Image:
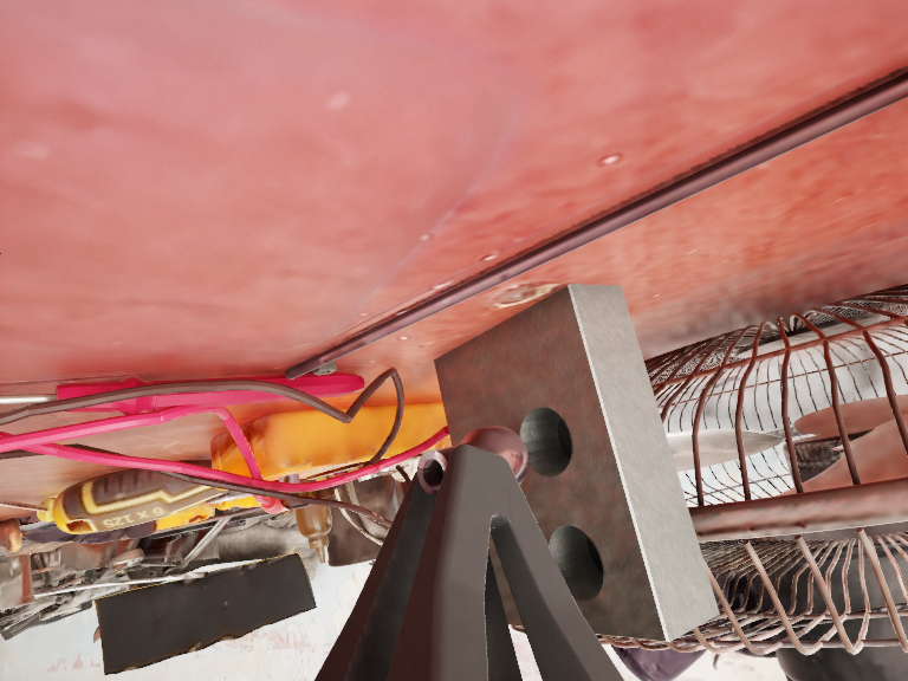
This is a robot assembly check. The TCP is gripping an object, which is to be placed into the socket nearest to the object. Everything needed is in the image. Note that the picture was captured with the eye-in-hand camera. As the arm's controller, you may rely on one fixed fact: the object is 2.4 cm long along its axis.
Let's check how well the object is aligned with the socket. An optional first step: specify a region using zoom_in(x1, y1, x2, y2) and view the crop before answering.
zoom_in(340, 320, 590, 570)
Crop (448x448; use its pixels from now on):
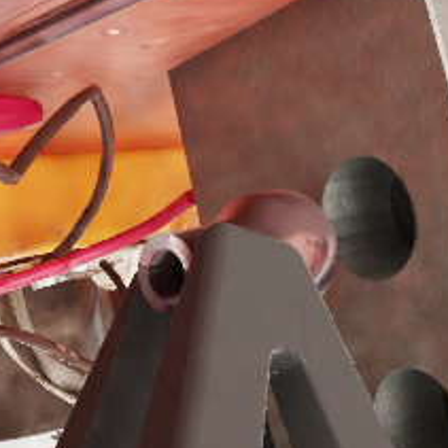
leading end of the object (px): (296, 246)
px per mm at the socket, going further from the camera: 4.8
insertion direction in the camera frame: [0.81, -0.04, 0.58]
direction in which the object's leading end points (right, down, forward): [0.69, 0.01, 0.72]
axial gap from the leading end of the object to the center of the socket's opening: 14 mm
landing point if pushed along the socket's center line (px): (368, 231)

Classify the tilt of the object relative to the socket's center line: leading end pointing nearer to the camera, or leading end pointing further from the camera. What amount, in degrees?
11.0° further

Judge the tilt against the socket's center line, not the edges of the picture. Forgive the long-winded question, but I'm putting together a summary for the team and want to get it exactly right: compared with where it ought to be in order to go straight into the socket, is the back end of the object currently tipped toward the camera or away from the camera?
Toward
